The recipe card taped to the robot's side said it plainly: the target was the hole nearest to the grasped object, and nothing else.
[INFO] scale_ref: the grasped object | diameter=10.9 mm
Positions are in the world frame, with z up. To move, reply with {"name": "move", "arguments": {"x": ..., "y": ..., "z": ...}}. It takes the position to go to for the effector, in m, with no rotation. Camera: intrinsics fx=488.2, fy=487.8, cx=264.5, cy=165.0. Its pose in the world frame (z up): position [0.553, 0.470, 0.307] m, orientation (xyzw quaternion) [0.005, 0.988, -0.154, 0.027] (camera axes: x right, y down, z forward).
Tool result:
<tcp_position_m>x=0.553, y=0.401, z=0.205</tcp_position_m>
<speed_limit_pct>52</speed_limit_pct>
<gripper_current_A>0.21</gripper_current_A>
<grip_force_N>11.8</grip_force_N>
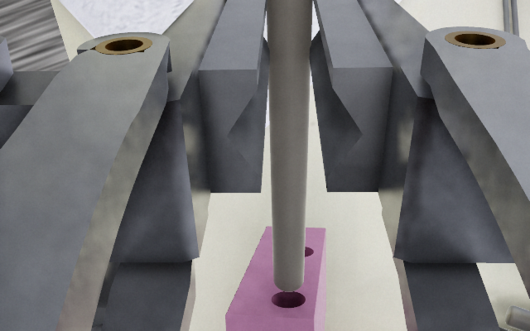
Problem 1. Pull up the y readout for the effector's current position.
0.401 m

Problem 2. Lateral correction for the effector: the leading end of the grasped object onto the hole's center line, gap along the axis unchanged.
{"name": "move", "arguments": {"x": 0.553, "y": 0.401, "z": 0.206}}

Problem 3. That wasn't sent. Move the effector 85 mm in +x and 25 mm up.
{"name": "move", "arguments": {"x": 0.638, "y": 0.401, "z": 0.230}}
